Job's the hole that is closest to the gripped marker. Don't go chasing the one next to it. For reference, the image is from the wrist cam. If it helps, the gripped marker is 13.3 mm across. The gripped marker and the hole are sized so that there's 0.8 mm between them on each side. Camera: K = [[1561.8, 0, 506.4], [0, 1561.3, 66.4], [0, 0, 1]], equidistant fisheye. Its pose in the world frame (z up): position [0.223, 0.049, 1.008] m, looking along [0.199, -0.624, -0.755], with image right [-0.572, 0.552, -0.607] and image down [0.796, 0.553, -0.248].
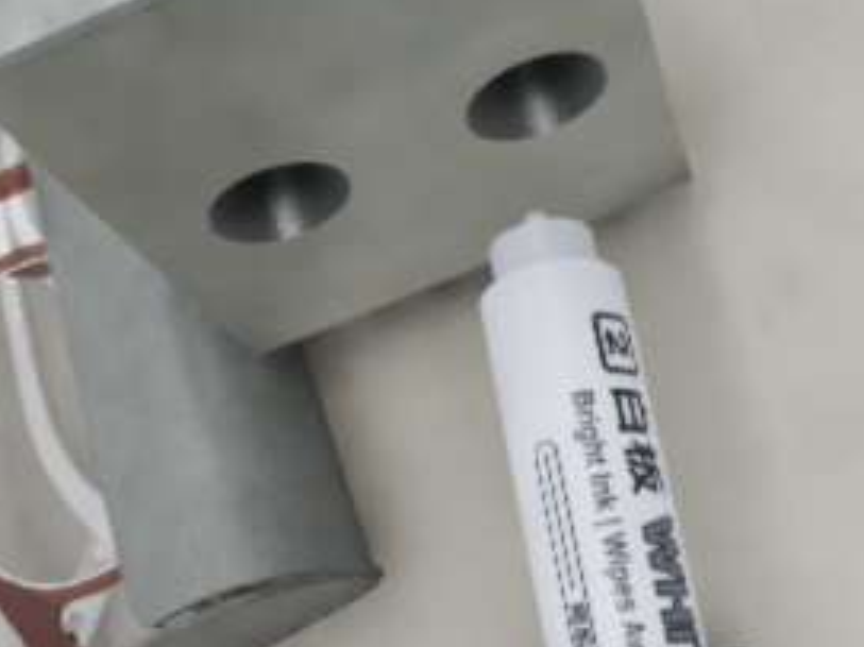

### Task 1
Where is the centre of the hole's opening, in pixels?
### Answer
(537,97)

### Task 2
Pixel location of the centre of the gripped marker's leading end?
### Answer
(533,212)

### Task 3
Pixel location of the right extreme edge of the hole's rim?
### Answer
(606,70)

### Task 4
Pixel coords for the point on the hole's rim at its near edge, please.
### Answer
(523,61)

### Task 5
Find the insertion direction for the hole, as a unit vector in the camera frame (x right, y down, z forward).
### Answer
[-0.32, -0.80, 0.52]

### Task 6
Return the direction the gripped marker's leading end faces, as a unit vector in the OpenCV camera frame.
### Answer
[-0.18, -0.84, 0.52]

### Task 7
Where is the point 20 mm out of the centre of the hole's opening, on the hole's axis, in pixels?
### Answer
(607,271)

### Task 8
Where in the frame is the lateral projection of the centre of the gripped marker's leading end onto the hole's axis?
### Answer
(576,195)

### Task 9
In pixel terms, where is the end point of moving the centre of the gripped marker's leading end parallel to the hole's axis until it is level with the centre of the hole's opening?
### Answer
(496,115)

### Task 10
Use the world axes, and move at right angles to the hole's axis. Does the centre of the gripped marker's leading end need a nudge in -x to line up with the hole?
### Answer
yes

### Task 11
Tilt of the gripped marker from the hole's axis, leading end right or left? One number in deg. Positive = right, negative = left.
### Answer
8

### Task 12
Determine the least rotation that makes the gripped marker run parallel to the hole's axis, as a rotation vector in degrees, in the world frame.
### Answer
[-4, 2, 7]

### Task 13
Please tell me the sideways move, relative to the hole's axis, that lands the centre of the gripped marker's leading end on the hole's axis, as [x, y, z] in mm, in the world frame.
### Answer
[-3.7, 1.4, -2.0]

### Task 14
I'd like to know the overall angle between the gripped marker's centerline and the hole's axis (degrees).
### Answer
8°
